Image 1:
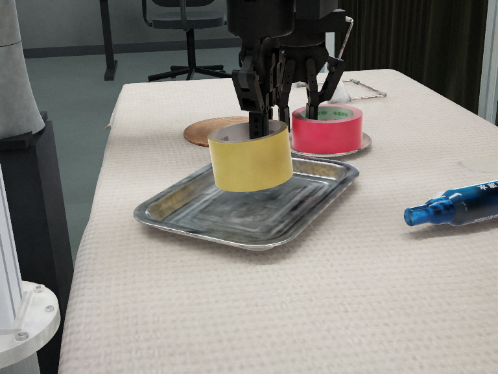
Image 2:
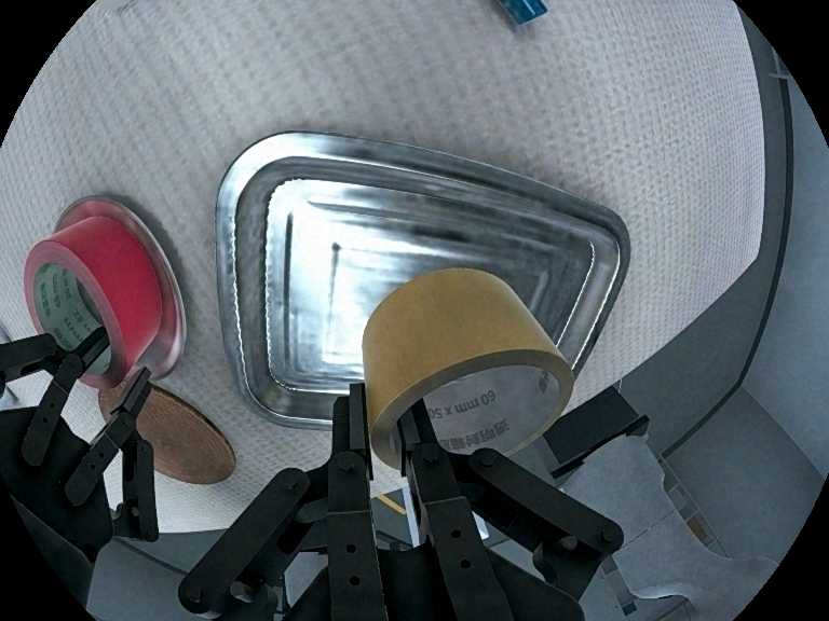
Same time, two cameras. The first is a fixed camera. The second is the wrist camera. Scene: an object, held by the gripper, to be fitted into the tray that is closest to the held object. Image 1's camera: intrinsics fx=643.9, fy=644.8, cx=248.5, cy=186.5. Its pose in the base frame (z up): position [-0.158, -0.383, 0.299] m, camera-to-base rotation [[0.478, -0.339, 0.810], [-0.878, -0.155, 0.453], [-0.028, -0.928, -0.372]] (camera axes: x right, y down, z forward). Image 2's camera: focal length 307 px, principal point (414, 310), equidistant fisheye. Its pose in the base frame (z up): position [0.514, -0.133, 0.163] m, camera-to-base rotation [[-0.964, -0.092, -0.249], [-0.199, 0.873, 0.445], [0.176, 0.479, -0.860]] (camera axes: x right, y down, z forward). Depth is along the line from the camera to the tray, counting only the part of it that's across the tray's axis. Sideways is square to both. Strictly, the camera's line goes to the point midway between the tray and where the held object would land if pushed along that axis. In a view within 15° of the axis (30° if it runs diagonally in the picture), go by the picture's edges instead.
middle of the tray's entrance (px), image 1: (253, 188)
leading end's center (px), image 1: (254, 177)
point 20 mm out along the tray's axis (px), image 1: (253, 172)
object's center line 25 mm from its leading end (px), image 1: (251, 157)
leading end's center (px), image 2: (446, 342)
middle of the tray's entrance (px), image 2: (445, 329)
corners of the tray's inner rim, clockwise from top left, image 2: (240, 154), (630, 238), (545, 416), (253, 413)
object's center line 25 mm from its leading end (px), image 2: (459, 375)
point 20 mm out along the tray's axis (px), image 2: (455, 349)
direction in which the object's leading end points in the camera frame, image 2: [-0.18, -0.58, 0.80]
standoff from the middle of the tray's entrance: 13 mm
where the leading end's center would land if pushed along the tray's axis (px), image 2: (440, 329)
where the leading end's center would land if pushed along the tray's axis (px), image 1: (254, 187)
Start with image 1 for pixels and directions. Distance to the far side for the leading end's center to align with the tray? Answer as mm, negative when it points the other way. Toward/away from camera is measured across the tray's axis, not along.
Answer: -3
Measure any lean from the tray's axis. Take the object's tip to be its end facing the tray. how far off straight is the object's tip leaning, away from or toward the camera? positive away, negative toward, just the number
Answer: -2°
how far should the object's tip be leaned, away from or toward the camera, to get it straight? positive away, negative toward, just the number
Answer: +2°
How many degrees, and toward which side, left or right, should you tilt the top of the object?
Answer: 6 degrees, right
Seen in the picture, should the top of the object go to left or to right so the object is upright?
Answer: right
